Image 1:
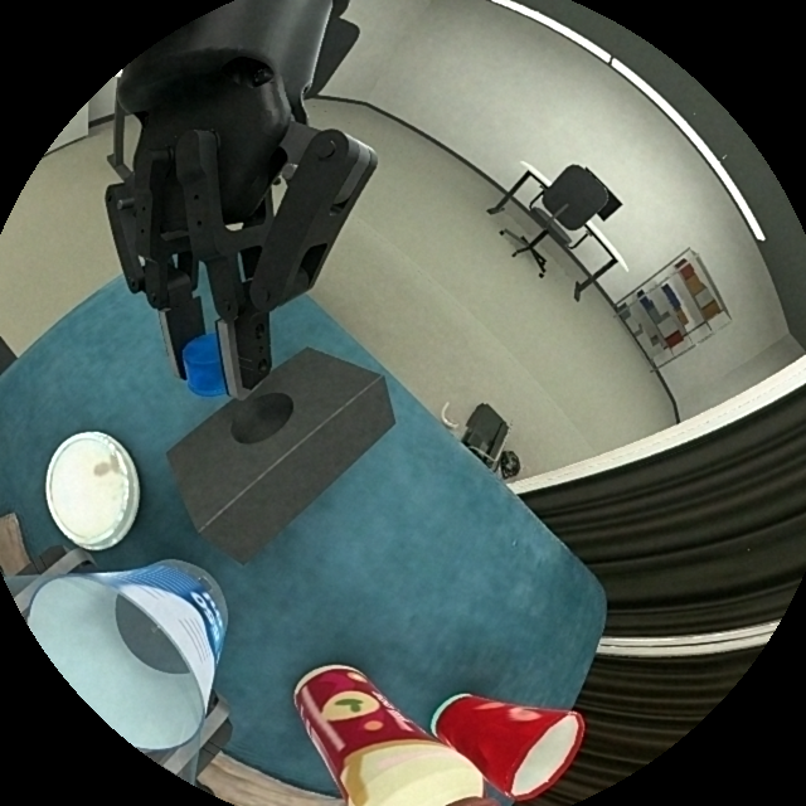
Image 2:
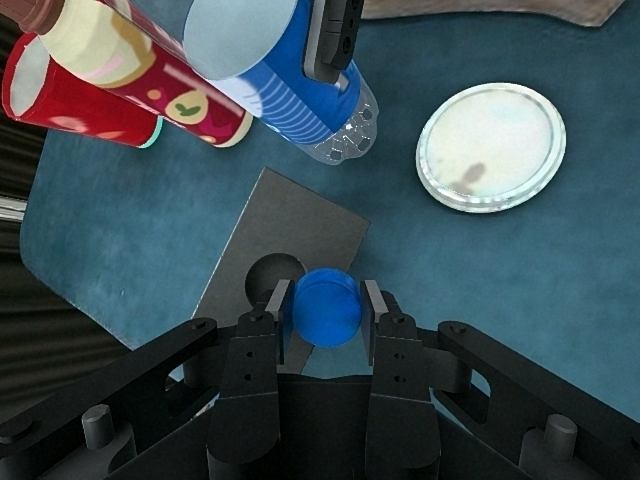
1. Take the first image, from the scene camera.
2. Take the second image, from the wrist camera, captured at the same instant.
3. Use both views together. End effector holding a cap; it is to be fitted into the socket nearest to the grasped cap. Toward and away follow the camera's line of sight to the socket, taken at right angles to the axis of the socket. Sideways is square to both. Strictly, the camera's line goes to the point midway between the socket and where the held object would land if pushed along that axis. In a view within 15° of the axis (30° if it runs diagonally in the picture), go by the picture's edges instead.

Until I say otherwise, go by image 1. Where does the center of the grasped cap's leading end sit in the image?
[218, 377]
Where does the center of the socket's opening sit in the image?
[261, 416]
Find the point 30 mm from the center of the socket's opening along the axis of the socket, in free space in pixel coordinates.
[232, 364]
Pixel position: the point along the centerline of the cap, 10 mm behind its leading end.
[214, 359]
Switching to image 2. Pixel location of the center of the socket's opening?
[278, 285]
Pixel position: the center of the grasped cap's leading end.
[327, 299]
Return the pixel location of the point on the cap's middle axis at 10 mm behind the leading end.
[327, 309]
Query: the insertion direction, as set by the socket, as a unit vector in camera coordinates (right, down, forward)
[-0.25, -0.08, 0.96]
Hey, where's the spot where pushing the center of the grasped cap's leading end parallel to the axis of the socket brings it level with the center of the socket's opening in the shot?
[316, 289]
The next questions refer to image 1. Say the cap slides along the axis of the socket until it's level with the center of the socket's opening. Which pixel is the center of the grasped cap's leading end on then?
[237, 408]
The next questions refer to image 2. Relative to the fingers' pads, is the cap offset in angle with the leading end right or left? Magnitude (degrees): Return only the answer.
0°
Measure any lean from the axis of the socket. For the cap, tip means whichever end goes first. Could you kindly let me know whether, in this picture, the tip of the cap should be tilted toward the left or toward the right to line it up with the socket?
The tip should be tilted toward the left.
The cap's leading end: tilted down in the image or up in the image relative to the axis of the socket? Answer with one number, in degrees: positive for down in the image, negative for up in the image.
-9
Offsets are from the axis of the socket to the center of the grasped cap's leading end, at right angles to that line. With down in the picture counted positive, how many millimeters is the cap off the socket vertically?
3.6 mm
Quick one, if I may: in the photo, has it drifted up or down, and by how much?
Down, 3.6 mm
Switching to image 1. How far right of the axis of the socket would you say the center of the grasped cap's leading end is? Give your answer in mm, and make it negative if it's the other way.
-8.4
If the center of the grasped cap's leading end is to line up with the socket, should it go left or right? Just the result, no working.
Right
